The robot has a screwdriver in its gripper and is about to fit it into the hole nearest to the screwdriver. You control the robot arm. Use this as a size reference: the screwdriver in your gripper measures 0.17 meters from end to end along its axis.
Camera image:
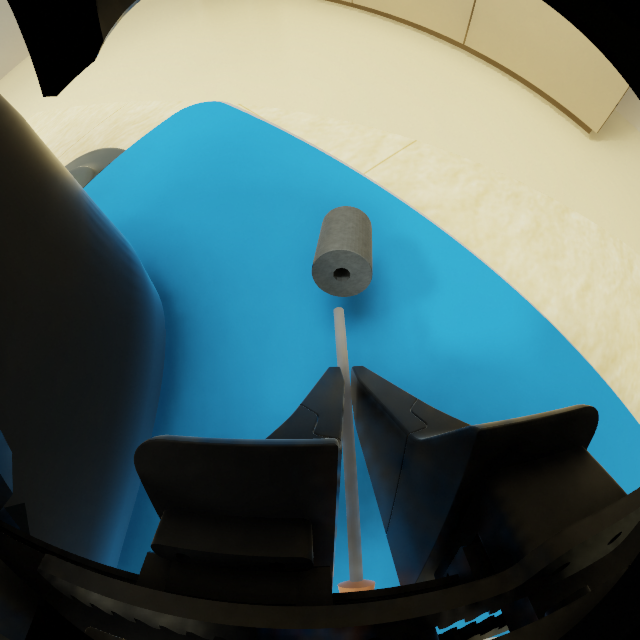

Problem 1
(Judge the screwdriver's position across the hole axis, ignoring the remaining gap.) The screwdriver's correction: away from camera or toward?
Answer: Toward the camera.
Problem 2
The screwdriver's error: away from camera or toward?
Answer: Away from the camera.
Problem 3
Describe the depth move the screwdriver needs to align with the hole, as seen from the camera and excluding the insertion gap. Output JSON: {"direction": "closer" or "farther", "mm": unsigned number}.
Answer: {"direction": "closer", "mm": 4}
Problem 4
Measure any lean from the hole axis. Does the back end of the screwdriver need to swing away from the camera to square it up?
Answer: No
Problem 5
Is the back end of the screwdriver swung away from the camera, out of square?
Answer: Yes
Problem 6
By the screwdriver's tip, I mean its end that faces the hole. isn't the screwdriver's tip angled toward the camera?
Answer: yes
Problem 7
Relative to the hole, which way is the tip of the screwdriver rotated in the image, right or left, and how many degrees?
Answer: Left, 9 degrees
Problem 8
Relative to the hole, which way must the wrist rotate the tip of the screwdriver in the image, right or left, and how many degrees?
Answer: Right, 9 degrees
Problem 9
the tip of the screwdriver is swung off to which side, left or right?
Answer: left
